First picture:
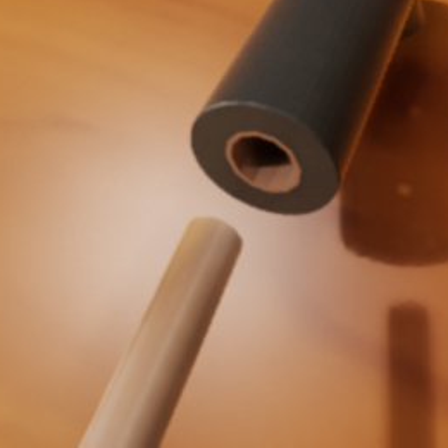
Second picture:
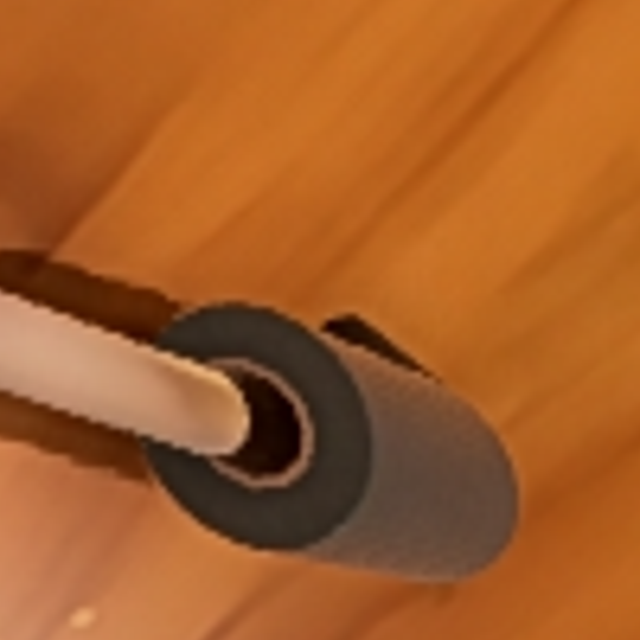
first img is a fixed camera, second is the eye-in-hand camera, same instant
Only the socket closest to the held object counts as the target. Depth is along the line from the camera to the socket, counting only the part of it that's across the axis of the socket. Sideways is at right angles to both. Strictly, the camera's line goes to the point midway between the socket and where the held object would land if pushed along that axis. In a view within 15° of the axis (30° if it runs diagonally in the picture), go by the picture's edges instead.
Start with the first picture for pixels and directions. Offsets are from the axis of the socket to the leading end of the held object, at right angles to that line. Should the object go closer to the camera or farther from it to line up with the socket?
Farther

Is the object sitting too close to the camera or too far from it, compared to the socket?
Too close

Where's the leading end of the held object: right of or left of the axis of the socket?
Left

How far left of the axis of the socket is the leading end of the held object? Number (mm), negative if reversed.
1.4

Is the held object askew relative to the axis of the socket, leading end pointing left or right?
Left

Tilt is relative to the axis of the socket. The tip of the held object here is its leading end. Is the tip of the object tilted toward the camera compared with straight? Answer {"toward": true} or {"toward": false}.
{"toward": true}

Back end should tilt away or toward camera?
toward

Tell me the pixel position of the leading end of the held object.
(216, 232)

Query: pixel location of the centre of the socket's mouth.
(263, 162)

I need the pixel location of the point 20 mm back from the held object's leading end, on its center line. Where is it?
(155, 363)

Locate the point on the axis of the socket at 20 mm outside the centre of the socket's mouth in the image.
(211, 264)

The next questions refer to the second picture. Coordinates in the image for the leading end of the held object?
(208, 411)

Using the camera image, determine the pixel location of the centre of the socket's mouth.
(246, 421)

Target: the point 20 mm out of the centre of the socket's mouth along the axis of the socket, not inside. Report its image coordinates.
(173, 398)

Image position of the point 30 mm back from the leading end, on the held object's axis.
(63, 363)

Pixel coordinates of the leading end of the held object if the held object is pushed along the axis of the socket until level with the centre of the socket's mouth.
(265, 429)

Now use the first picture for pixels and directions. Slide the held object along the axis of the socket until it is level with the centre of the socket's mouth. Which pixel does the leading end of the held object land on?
(257, 153)

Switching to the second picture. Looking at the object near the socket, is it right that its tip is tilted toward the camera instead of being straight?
Yes

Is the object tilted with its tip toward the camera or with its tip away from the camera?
It's tilted 4° with its tip toward the camera.

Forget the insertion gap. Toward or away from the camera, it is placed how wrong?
Too much toward the camera
